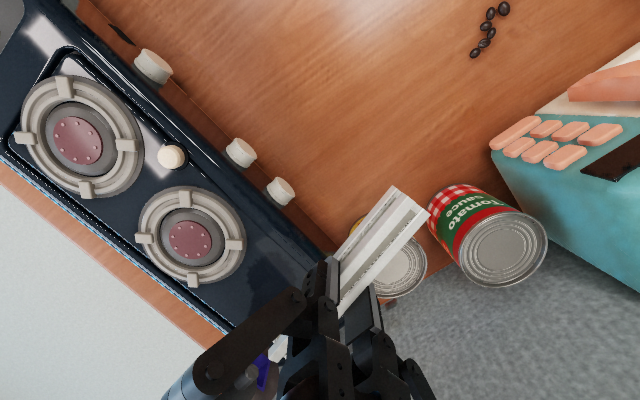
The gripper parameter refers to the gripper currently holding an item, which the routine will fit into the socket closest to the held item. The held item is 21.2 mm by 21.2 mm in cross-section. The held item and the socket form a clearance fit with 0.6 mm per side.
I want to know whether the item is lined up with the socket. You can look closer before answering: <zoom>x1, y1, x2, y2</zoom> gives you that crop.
<zoom>210, 300, 310, 400</zoom>
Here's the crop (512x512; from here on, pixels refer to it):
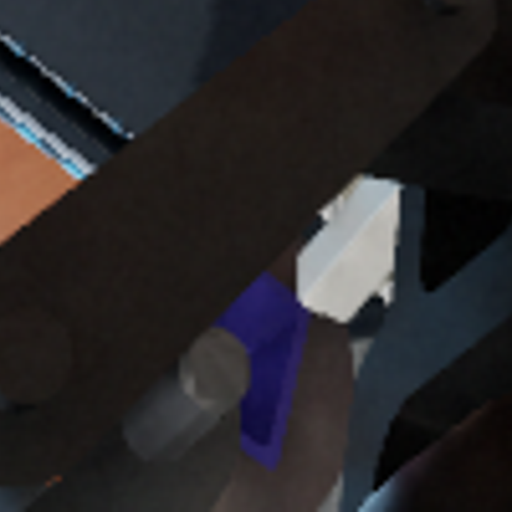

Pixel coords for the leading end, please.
(363, 260)

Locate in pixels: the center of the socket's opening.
(228, 334)

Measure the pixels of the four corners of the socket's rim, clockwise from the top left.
(191, 226), (299, 312), (267, 451), (146, 359)

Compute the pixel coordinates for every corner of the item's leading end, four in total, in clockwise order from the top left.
(295, 169), (420, 222), (436, 357), (298, 304)

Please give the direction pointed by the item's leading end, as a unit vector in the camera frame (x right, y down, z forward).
[-0.61, 0.77, 0.17]

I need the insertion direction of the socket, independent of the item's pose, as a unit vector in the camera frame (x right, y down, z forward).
[-0.73, 0.64, 0.23]

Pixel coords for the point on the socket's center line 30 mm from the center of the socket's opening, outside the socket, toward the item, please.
(373, 225)

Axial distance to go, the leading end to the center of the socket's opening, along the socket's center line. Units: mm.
32.1 mm

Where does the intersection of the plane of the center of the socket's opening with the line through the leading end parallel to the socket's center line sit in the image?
(201, 381)

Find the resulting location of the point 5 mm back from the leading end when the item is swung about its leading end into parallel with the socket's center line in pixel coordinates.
(390, 241)

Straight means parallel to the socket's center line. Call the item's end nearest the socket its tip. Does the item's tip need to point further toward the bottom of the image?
No

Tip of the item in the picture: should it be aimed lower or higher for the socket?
higher

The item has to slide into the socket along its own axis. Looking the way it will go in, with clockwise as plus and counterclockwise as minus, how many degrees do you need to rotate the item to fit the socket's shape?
+11°

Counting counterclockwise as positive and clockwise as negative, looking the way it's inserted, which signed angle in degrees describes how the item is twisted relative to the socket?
11°

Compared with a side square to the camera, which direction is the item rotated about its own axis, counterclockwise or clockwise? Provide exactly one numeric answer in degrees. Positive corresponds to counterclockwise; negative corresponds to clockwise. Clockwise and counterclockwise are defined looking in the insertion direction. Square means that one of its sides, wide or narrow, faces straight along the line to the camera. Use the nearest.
35

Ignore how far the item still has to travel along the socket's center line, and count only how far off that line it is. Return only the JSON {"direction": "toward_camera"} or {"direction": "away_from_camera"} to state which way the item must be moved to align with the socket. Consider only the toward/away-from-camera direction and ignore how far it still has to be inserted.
{"direction": "away_from_camera"}

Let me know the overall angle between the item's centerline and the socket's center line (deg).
11
